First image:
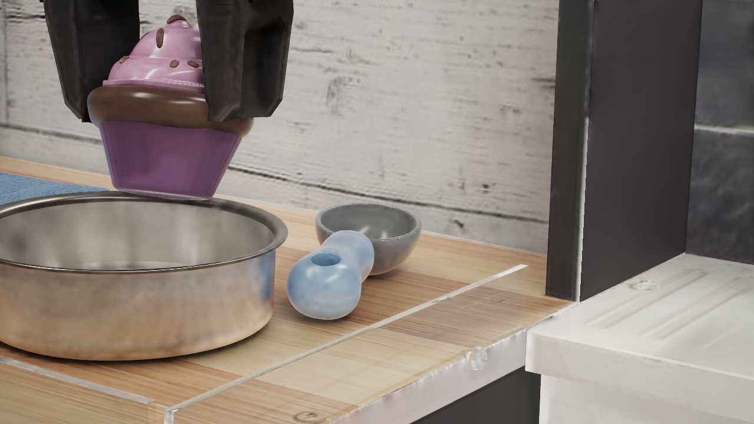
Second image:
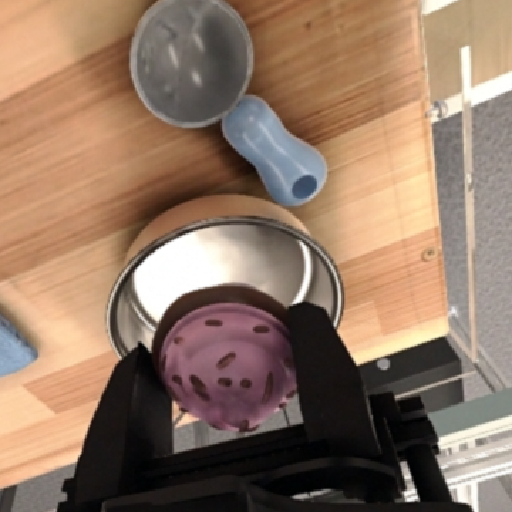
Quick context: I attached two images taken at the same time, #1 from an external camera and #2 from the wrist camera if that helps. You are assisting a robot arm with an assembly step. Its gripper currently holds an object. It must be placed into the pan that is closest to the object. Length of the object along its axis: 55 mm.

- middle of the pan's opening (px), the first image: [126, 230]
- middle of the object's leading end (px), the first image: [162, 195]
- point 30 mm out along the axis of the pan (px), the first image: [125, 133]
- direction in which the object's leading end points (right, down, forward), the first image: [-0.10, 0.99, -0.06]
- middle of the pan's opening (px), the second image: [229, 320]
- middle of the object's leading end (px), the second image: [234, 316]
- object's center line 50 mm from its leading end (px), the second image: [224, 405]
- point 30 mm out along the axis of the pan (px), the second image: [240, 377]
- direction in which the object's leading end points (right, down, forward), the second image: [0.09, -0.45, 0.89]
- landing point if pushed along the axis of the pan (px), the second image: [231, 299]
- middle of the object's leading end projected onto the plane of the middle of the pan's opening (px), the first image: [162, 226]
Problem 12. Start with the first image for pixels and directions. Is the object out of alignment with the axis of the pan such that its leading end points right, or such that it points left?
left
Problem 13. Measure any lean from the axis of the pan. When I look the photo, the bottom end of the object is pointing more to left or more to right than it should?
left
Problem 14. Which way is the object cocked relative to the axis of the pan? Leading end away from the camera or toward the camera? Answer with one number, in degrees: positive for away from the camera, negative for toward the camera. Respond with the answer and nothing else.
-16
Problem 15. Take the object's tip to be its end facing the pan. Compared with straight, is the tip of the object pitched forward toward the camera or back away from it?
The tip is pitched forward toward the camera.
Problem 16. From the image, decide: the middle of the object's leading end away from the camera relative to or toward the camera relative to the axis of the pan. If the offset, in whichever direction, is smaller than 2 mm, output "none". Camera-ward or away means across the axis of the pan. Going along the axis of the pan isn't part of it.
away
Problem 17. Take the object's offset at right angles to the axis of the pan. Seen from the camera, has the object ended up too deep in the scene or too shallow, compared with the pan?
Too deep
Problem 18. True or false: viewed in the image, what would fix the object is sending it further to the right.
False
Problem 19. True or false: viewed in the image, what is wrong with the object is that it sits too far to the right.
True
